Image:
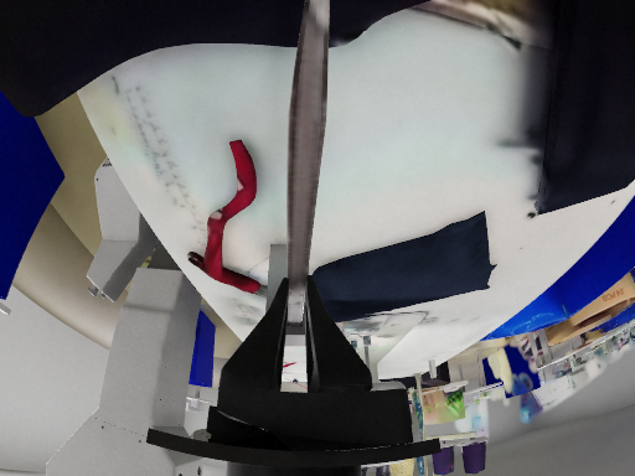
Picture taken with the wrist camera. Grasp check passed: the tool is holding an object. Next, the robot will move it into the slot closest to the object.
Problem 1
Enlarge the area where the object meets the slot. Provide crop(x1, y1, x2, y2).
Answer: crop(230, 260, 360, 390)
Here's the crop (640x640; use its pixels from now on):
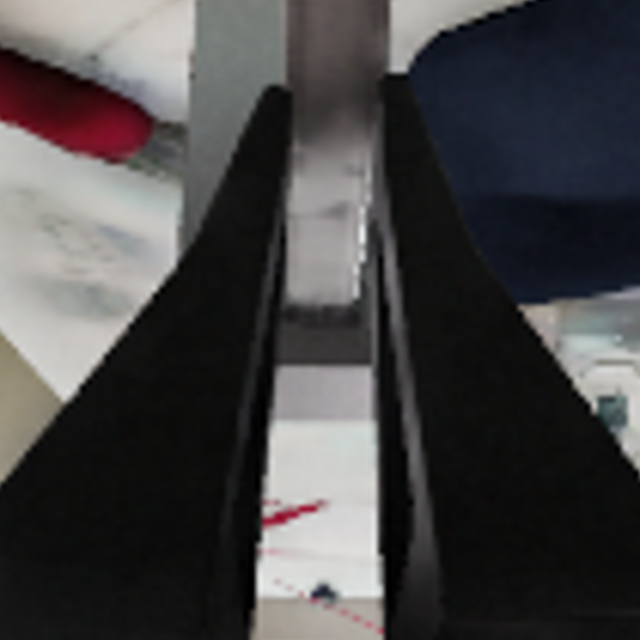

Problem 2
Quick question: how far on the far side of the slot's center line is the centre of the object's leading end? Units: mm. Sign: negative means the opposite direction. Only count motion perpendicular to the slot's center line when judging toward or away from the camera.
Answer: +2.2

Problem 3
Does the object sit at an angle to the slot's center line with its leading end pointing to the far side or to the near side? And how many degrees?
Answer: 1 degree to the far side

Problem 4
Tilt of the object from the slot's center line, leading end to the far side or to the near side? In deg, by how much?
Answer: 1 degree to the far side
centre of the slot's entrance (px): x=322, y=316
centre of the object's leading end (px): x=323, y=298
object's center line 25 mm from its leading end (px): x=325, y=245
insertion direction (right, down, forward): [-0.07, 0.61, 0.79]
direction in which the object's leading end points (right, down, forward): [-0.09, 0.59, 0.80]

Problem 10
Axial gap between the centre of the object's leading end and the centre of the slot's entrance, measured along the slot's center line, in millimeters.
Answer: Hard to tell at this size: roughly 0 to 17 mm. A closer look would help.
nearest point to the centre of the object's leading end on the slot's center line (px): x=322, y=310
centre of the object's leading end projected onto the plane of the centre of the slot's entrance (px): x=323, y=304
